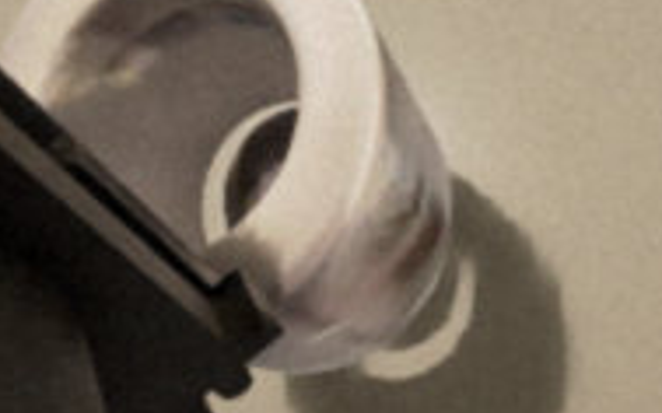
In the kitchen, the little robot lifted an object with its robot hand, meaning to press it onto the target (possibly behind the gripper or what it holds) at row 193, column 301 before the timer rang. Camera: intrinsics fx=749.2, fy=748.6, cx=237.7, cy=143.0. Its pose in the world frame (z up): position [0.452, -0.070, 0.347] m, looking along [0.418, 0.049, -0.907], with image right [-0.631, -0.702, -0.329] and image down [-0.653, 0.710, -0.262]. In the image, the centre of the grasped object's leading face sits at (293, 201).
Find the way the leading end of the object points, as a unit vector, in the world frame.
[-0.09, 0.01, -1.00]

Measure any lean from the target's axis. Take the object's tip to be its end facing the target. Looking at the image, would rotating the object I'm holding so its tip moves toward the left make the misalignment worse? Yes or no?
No

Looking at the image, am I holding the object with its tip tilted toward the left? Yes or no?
No

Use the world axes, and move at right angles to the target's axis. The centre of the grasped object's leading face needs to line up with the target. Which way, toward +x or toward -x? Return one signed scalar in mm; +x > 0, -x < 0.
2.0

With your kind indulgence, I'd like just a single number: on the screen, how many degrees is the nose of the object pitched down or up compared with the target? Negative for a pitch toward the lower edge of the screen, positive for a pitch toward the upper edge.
-4°

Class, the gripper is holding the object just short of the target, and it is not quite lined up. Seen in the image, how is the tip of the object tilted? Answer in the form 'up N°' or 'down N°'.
down 4°

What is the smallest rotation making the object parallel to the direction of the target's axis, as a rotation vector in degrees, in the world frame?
[0, -5, 0]

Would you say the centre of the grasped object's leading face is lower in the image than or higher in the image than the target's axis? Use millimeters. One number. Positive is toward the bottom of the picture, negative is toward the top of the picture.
3.9

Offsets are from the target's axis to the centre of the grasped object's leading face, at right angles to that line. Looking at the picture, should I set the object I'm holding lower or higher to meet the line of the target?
higher
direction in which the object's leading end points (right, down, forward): [0.38, 0.32, 0.87]
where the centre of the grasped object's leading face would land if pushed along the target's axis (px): (297, 204)
